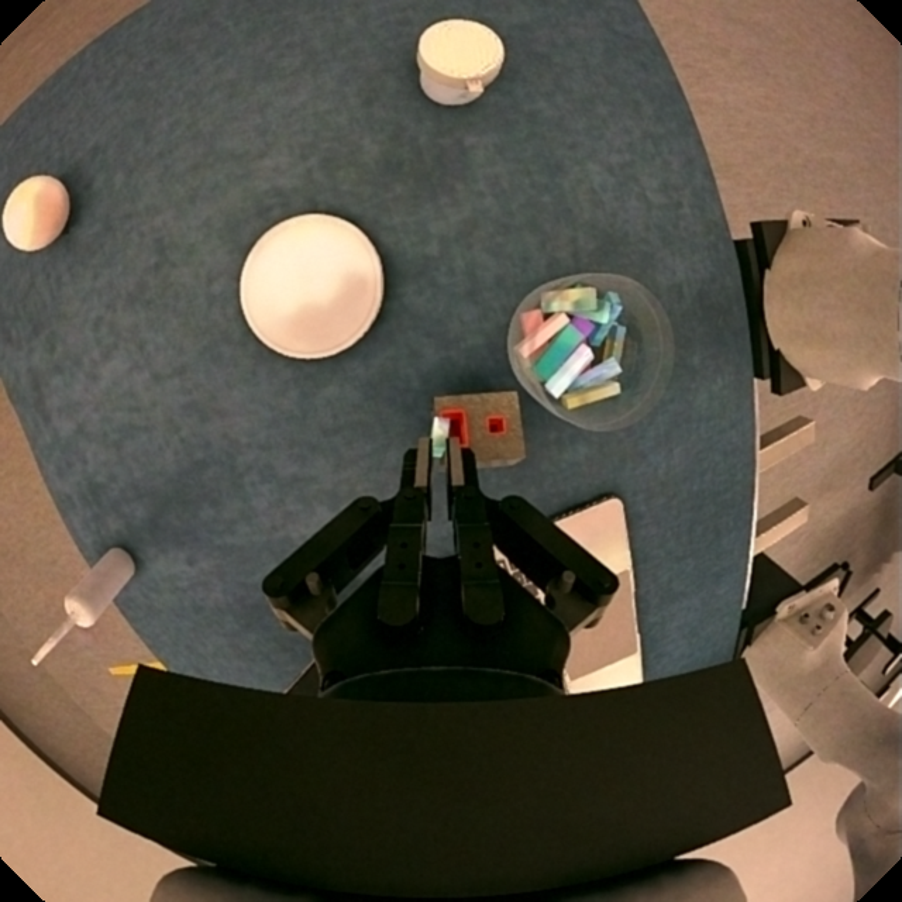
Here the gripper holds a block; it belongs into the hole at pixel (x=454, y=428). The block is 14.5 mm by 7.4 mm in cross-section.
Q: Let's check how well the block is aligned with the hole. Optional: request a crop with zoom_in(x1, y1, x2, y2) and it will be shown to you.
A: zoom_in(360, 370, 510, 520)
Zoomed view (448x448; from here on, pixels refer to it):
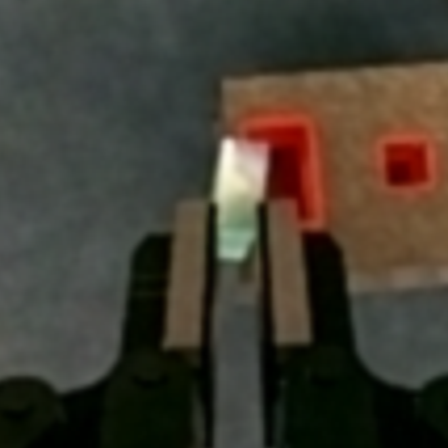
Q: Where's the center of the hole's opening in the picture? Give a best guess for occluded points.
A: [281, 174]
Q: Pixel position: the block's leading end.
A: [228, 220]
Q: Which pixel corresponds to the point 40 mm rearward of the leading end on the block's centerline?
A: [241, 186]
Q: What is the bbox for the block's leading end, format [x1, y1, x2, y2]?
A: [205, 182, 250, 259]
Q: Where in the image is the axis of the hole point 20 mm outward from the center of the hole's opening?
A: [289, 152]
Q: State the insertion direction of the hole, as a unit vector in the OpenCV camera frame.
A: [-0.07, 0.15, 0.99]
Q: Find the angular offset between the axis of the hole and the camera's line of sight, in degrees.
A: 12.3°
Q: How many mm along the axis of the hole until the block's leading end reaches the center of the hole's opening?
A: Hard to tell from nearly end-on: about 0 to 12 mm. A side view would settle it.
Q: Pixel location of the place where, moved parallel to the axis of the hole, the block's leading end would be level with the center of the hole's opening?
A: [227, 223]
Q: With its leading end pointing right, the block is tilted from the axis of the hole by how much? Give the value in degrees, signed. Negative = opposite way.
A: -1.1
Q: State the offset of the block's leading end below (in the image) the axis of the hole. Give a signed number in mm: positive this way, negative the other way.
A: 10.1
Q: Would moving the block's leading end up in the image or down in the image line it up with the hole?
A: Up
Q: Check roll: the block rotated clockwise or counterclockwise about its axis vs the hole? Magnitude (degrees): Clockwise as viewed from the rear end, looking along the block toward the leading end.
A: Clockwise, 12.2°
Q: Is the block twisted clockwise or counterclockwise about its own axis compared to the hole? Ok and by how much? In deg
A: Clockwise, 12.2°
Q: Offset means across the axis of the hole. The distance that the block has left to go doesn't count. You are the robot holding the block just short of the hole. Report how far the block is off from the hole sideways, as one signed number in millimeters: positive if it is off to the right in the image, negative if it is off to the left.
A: -10.8 mm
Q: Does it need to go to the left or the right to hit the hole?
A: right
